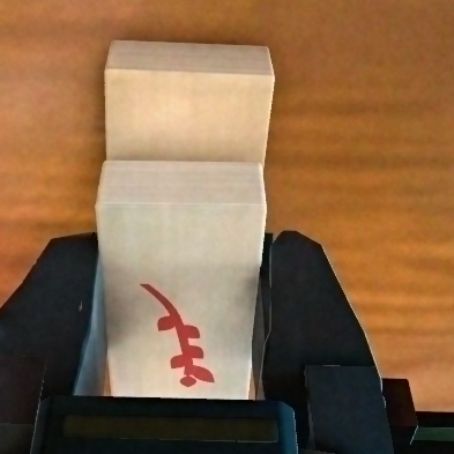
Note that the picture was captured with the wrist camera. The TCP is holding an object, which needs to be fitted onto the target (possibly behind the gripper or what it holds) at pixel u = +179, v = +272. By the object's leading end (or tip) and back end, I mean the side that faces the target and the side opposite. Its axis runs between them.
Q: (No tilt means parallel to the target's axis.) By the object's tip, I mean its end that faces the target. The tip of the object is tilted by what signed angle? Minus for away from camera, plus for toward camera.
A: +3.3°
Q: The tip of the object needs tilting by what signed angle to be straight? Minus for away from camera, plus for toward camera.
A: -3.3°
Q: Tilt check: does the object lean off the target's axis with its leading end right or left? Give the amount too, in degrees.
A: 0.4 deg right
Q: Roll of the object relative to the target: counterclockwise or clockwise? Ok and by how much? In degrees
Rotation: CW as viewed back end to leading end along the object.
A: 2.1 deg counterclockwise
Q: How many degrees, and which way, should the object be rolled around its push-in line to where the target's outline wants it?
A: 2.1° clockwise.
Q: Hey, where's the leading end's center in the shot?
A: [181, 283]
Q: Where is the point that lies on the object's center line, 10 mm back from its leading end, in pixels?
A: [180, 316]
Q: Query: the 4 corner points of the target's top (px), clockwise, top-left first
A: [102, 66], [277, 74], [234, 418], [110, 413]
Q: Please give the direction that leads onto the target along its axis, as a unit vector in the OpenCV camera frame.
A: [0.02, -0.61, 0.79]
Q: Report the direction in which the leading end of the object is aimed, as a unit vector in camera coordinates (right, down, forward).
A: [0.03, -0.66, 0.75]
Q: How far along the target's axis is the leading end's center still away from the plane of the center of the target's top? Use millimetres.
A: 4.0 mm
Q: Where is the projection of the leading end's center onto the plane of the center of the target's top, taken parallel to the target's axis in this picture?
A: [181, 271]
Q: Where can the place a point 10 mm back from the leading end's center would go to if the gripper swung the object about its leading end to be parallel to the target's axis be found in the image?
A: [180, 313]
